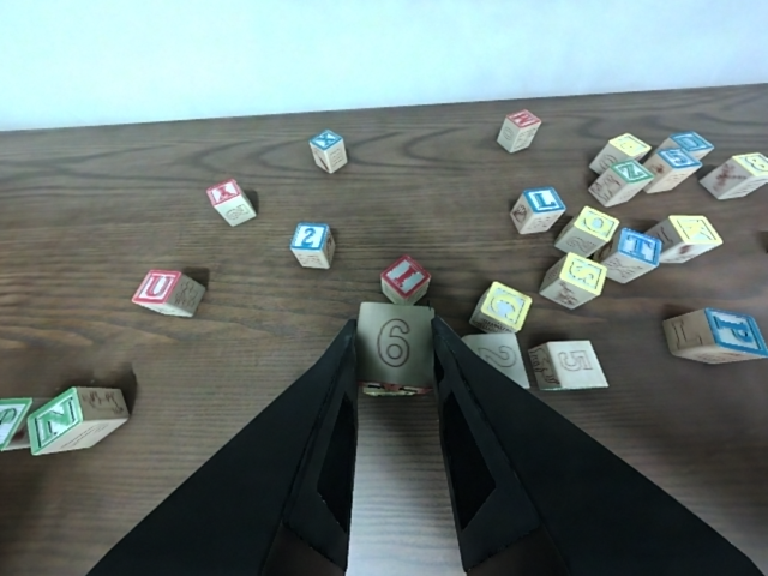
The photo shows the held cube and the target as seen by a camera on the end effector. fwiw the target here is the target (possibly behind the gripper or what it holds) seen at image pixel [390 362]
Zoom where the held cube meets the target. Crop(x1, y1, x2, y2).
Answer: crop(330, 290, 450, 410)
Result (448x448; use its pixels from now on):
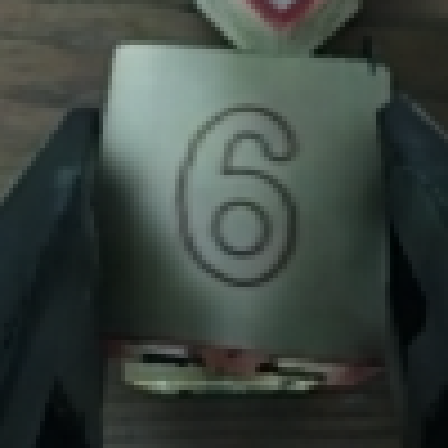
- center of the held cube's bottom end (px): [239, 247]
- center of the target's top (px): [224, 269]
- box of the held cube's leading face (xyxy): [110, 126, 355, 386]
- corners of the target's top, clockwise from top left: [131, 171], [314, 168], [328, 379], [124, 381]
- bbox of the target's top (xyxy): [124, 168, 328, 381]
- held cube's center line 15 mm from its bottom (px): [239, 221]
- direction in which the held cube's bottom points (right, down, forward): [0.04, 0.46, 0.89]
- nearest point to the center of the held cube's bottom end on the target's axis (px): [221, 245]
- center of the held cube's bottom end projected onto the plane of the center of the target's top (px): [239, 271]

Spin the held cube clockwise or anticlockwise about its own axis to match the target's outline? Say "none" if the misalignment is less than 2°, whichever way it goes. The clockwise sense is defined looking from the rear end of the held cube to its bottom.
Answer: anticlockwise

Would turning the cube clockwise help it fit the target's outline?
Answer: No.

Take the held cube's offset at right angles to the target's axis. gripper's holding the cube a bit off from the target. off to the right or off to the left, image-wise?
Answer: to the right

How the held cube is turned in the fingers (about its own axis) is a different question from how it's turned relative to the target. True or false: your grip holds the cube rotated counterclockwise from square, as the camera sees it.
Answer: False

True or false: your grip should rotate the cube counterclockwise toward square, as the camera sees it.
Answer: True
